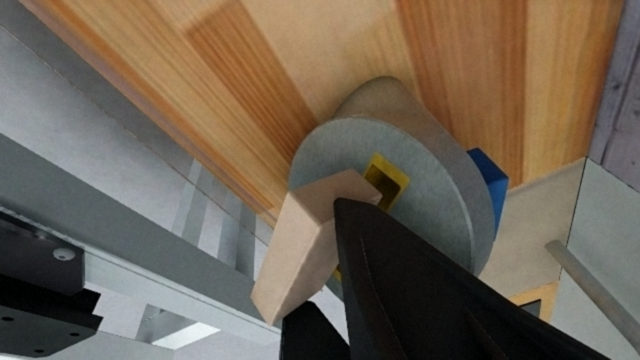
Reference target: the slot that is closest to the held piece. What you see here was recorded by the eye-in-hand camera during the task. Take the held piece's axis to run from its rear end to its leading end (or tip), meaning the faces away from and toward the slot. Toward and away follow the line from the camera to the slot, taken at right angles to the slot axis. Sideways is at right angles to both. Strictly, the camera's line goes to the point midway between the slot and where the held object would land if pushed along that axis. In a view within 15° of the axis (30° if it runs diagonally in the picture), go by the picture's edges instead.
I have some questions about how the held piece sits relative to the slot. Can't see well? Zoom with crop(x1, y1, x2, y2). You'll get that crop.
crop(220, 100, 440, 320)
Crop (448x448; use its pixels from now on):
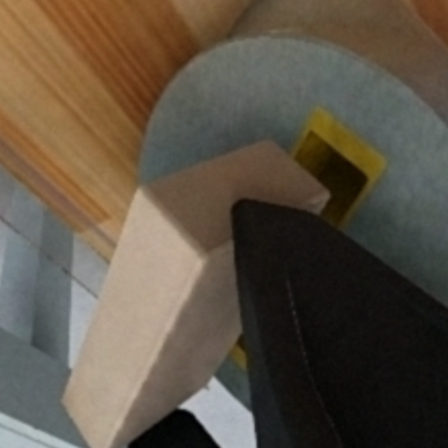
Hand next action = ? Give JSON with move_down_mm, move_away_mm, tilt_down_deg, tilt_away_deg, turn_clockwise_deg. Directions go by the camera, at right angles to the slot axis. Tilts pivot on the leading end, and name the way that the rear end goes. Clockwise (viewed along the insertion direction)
{"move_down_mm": 0.4, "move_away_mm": 5.4, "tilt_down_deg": 0, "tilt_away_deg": 0, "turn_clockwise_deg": -1}
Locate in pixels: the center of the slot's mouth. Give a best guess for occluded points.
[275, 257]
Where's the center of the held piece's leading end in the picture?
[235, 278]
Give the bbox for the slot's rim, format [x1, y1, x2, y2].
[209, 128, 370, 358]
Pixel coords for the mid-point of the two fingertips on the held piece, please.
[210, 326]
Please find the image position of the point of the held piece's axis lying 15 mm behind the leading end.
[177, 313]
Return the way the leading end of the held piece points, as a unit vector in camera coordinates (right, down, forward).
[0.70, -0.25, 0.67]
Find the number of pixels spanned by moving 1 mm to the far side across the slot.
3.3
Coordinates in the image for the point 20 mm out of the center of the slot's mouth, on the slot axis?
[211, 295]
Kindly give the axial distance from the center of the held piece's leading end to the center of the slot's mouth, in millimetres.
17 mm
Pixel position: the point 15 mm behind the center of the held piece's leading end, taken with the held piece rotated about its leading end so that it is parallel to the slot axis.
[177, 312]
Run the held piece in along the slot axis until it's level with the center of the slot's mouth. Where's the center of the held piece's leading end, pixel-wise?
[290, 246]
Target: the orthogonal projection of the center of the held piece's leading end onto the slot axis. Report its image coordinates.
[221, 289]
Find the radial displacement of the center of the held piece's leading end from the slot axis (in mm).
5 mm
